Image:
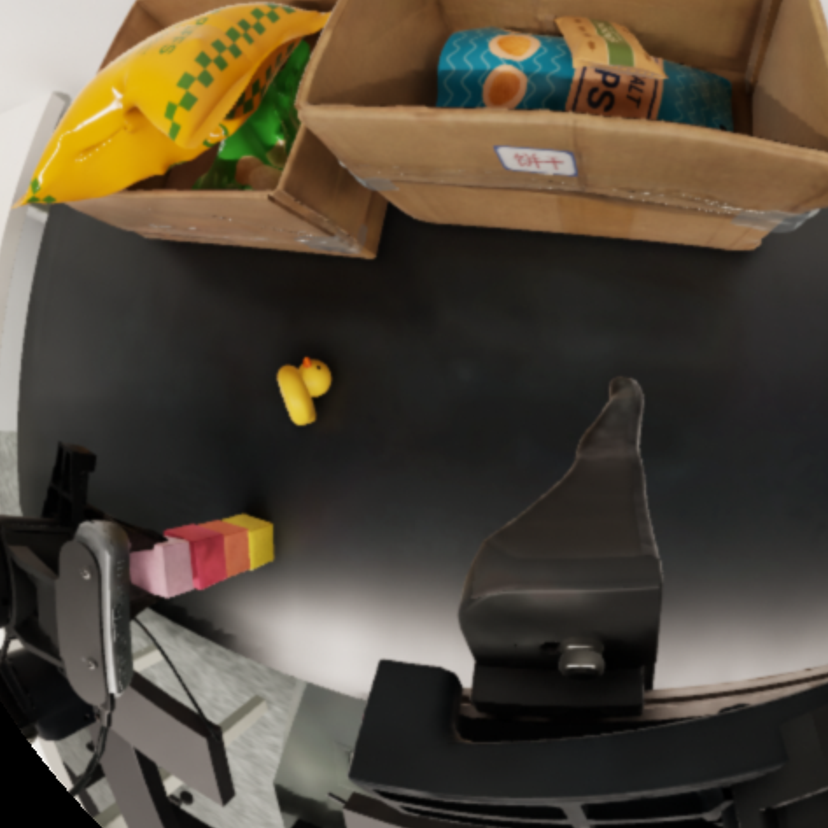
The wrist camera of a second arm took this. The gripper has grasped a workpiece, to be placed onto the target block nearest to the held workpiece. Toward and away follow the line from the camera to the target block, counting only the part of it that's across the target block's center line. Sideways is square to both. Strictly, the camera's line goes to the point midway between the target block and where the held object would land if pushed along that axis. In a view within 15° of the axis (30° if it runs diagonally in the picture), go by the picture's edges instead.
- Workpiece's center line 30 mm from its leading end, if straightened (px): (145, 570)
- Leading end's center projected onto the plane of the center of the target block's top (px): (180, 559)
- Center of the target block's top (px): (180, 560)
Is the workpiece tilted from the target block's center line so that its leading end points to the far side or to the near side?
Far side
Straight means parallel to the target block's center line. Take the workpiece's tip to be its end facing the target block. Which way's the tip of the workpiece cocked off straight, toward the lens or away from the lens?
Away
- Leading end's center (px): (173, 561)
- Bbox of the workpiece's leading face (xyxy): [154, 533, 194, 589]
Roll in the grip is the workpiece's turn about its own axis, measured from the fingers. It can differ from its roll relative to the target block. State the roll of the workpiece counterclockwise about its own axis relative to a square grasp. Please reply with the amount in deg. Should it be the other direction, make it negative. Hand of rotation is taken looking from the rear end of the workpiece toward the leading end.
11
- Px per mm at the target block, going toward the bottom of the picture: 1.4
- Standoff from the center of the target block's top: 8 mm
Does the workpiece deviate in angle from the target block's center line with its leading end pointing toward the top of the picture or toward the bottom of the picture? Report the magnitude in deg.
Down, 2 degrees
